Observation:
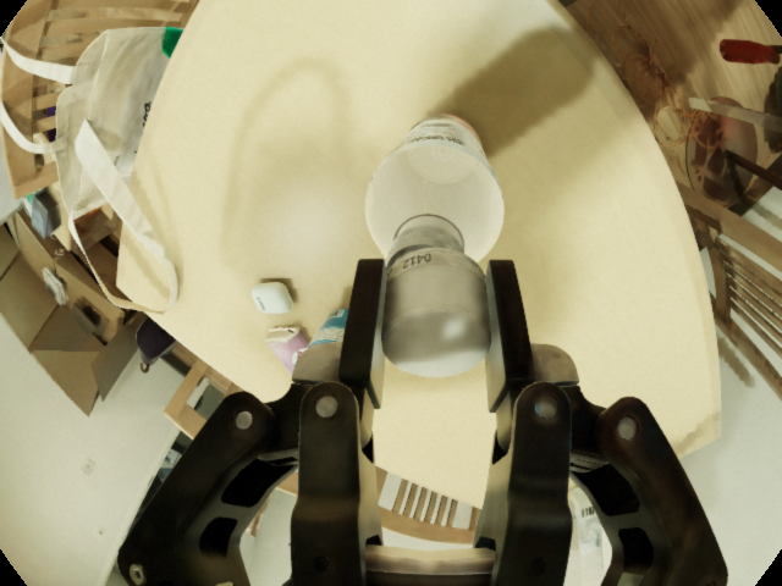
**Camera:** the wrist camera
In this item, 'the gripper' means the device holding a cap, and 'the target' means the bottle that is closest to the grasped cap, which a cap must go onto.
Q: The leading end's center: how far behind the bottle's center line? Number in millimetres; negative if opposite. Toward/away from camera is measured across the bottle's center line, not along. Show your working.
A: Leading end at (435, 289), bottle at (423, 278)
Gap along the axis ≈ 3.4 mm
Pushed straight on, it lands at (436, 283)
Its miss has a component of 2.8 px away from the viewer
Scale that way ≈ 2.55 px/mm
Offset = 2.8 / 2.55 = 1.1 mm
Answer: 1.1

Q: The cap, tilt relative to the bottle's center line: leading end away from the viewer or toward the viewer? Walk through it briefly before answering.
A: If it were straight, the cap would be seen about 36° from end-on
It's seen about 42° from end-on
Its tail end leans 42 - 36 = 6° away from the viewer, so its leading end points toward the viewer
Answer: toward

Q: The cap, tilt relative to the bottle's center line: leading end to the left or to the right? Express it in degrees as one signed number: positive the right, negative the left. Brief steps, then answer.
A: Leading end at (435, 289)
20 mm back along its center line: (435, 339)
If it were straight, that would be at (430, 334)
The difference has a component of 6.5 px to the right
At about 3.73 px/mm, that's 6.5 / 3.73 = 1.7 mm
Its tail end leans asin(1.7 / 20) = 5° that way, so its leading end points to the left
Answer: -5

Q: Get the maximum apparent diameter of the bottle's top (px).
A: 78 px

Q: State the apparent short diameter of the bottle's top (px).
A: 64 px

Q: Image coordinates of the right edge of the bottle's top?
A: (462, 284)

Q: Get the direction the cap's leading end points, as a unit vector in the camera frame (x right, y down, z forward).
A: [0.09, -0.68, 0.73]

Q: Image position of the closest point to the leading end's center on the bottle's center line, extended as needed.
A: (422, 284)
